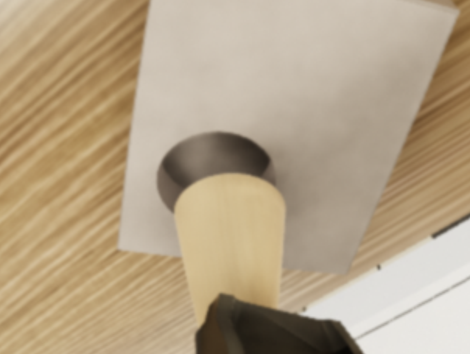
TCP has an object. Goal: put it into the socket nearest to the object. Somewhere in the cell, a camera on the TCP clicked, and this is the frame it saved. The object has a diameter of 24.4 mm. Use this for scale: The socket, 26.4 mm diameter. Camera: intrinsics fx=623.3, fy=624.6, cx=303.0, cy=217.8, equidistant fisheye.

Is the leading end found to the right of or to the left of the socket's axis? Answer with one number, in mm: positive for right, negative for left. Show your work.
Leading end at (229, 211), socket at (216, 182)
Gap along the axis ≈ 4.7 mm
Pushed straight in, it lands at (229, 198)
Its miss has a component of 12.1 px right
Scale that way ≈ 4.49 px/mm
Offset = 12.1 / 4.49 = 2.7 mm
Answer: 2.7
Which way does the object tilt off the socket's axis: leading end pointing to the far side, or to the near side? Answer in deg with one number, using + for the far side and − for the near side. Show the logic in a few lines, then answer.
If it were straight, the object would be seen about 40° from end-on
It's seen about 49° from end-on
Its tail end leans 49 - 40 = 9° to the far side, so its leading end points to the near side
Answer: -9
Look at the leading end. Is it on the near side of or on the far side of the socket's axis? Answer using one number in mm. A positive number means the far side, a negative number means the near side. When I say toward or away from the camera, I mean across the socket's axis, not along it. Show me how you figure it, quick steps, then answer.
Leading end at (229, 211), socket at (216, 182)
Gap along the axis ≈ 4.7 mm
Pushed straight in, it lands at (229, 198)
Its miss has a component of 16.6 px to the far side
Scale that way ≈ 3.55 px/mm
Offset = 16.6 / 3.55 = 4.7 mm
Answer: 4.7
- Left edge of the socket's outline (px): (156, 184)
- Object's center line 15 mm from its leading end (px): (233, 267)
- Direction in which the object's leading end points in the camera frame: [-0.12, -0.76, 0.64]
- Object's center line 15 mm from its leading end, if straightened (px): (232, 260)
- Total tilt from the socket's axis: 9°
